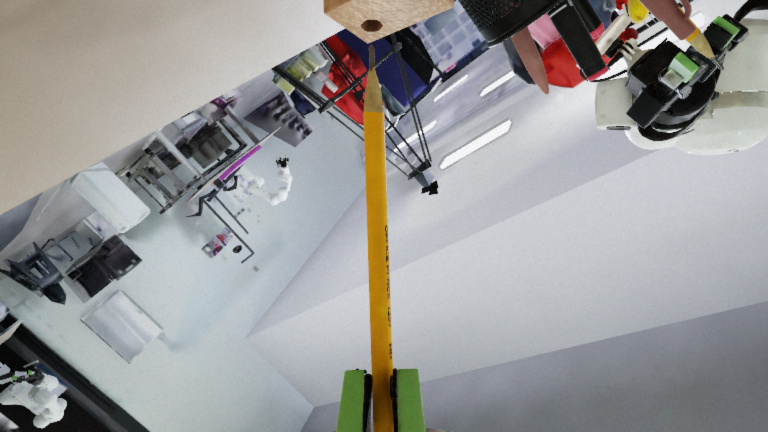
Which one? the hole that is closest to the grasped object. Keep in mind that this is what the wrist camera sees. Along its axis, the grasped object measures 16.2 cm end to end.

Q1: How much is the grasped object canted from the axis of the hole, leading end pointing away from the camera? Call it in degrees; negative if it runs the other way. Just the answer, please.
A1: -5
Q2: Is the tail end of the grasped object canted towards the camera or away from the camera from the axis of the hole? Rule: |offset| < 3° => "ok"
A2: Away
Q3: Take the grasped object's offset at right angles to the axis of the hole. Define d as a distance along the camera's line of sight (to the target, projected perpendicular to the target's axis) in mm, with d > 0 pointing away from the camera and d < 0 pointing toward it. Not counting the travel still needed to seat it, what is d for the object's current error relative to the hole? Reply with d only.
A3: -2
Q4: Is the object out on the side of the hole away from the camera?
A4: No
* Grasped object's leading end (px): [371, 44]
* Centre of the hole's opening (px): [371, 25]
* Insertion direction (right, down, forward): [-0.04, -0.99, 0.17]
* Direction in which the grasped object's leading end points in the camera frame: [-0.03, -1.00, 0.08]
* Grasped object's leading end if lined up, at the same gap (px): [372, 47]
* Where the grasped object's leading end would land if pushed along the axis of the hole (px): [370, 23]
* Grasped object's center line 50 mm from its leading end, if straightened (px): [376, 177]
